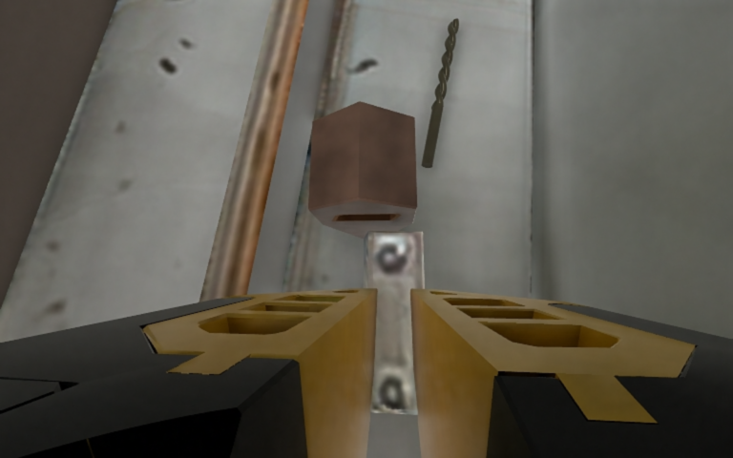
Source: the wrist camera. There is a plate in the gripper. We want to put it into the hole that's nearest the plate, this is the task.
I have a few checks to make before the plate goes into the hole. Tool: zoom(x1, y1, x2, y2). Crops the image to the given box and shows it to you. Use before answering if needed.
zoom(250, 148, 560, 458)
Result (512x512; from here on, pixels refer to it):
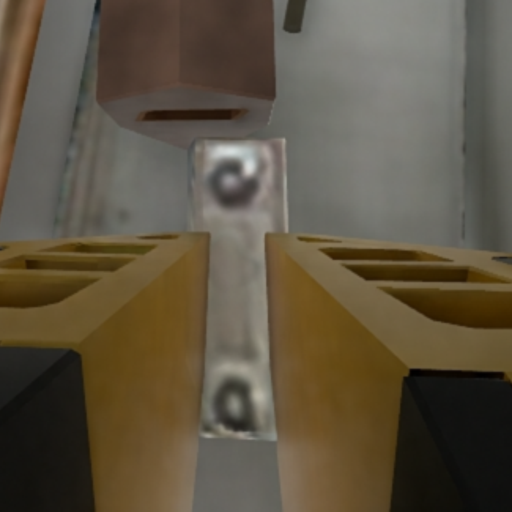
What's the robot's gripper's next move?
Move the plate 8.0 mm left and 3.5 mm away from the camera. Then guide it straight in.
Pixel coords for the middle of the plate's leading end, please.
(235, 138)
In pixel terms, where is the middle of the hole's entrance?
(189, 115)
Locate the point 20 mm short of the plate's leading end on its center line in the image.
(236, 259)
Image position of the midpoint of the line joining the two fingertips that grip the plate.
(234, 266)
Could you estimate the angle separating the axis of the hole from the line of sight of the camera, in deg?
75
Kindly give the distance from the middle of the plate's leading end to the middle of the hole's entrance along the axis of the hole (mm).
5.0
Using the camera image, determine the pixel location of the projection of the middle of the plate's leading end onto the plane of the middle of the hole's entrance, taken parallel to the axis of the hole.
(234, 110)
